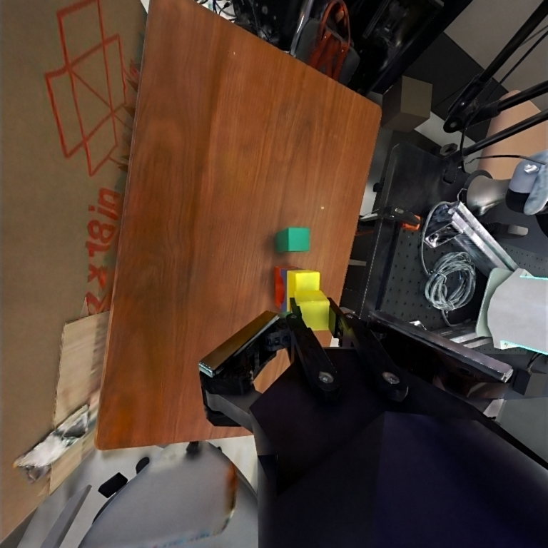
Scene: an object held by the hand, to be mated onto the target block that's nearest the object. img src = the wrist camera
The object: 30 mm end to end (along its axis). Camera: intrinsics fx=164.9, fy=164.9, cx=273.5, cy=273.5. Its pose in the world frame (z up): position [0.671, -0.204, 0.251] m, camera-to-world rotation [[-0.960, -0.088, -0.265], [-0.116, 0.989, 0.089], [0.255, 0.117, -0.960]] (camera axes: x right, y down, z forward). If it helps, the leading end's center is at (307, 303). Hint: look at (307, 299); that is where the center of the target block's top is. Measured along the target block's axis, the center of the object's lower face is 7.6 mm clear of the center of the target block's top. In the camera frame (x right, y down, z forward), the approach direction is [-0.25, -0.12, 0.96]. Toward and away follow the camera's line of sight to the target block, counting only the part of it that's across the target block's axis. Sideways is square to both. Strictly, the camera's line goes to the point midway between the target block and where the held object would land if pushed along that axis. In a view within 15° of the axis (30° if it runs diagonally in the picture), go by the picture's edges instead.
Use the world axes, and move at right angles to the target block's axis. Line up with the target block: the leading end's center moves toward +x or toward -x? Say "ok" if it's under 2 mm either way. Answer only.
-x

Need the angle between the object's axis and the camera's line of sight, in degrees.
25 deg

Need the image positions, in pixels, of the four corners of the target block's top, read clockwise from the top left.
(295, 273), (320, 272), (318, 324), (295, 327)

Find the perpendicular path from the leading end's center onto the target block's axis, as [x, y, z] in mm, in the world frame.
[-3.9, -2.0, 0.0]

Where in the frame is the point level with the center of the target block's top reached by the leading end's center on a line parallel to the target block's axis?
(304, 301)

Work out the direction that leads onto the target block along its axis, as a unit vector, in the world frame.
[0.00, 0.00, -1.00]

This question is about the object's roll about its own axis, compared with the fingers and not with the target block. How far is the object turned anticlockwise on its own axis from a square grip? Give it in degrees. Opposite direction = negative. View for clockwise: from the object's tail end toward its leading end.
+3

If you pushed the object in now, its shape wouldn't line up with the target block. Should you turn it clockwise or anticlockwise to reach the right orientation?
Turn it clockwise.

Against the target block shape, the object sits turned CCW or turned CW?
CCW

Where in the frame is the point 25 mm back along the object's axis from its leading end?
(312, 314)

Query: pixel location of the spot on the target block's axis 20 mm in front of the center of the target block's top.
(316, 305)

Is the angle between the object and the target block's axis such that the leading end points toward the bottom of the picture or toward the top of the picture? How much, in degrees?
Up, 13 deg

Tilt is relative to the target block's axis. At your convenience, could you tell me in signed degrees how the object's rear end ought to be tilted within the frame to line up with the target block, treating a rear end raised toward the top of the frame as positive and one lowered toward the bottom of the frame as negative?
+13°

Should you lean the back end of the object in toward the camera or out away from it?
away

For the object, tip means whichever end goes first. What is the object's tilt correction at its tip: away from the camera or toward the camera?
The tip needs 10° toward the camera.

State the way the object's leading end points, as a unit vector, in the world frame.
[-0.25, -0.14, -0.96]

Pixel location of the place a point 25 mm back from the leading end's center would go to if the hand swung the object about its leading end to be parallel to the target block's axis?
(319, 311)

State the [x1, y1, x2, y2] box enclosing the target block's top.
[295, 272, 320, 327]

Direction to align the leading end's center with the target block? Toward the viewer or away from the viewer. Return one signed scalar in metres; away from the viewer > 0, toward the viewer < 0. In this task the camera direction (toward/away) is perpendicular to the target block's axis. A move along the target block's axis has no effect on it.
+0.0026

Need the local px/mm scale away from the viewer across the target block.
0.8
